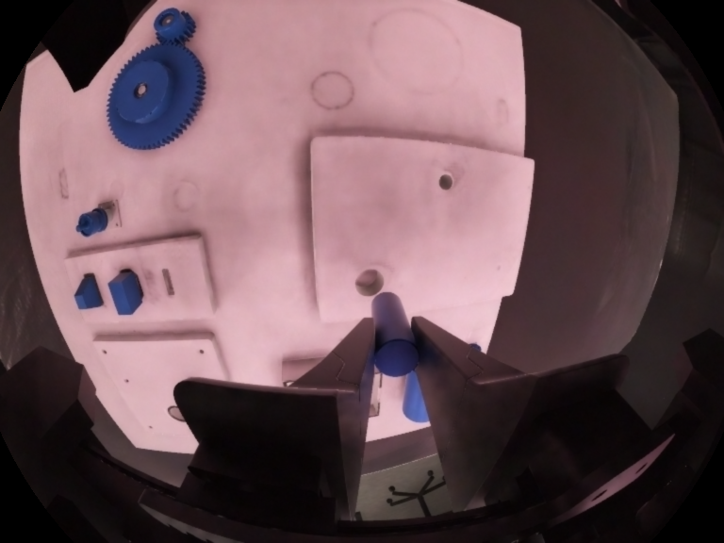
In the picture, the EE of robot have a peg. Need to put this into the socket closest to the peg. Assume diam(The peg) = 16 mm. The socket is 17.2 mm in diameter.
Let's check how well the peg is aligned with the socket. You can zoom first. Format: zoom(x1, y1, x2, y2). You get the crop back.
zoom(310, 240, 470, 400)
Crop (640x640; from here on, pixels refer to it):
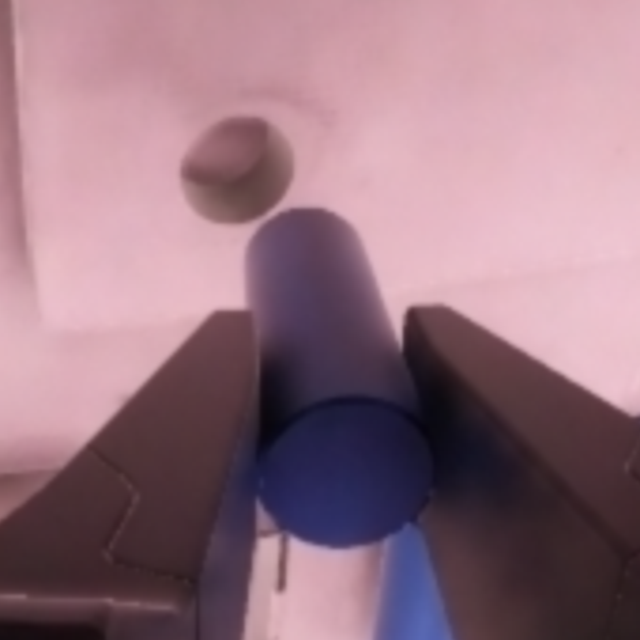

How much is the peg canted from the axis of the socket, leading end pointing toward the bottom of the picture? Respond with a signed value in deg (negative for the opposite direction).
8

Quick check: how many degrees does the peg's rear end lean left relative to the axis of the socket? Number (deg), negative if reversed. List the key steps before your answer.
Leading end at x=305, y=264
50 mm back along its center line: x=347, y=478
If it were straight, that would be at x=473, y=525
The difference has a component of 128.3 px left
At about 10.52 px/mm, that's 128.3 / 10.52 = 12.2 mm
Its rear end leans asin(12.2 / 50) = 14° that way, so its leading end points right
=> 14

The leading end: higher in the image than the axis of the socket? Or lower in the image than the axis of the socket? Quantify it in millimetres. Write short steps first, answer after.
Leading end at x=305, y=264, socket at x=238, y=171
Gap along the axis ≈ 24.2 mm
Pushed straight in, it lands at x=253, y=184
Its miss has a component of 14.3 px toward the bottom of the picture
Scale that way ≈ 6.19 px/mm
Offset = 14.3 / 6.19 = 2.3 mm
=> lower, 2.3 mm

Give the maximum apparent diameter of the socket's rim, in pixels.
118 px

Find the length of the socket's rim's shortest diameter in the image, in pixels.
103 px

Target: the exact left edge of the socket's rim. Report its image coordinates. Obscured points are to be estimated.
x=180, y=177

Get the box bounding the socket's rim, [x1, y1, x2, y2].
[181, 116, 294, 224]

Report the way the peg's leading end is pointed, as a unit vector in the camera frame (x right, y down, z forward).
[0.01, -0.25, 0.97]
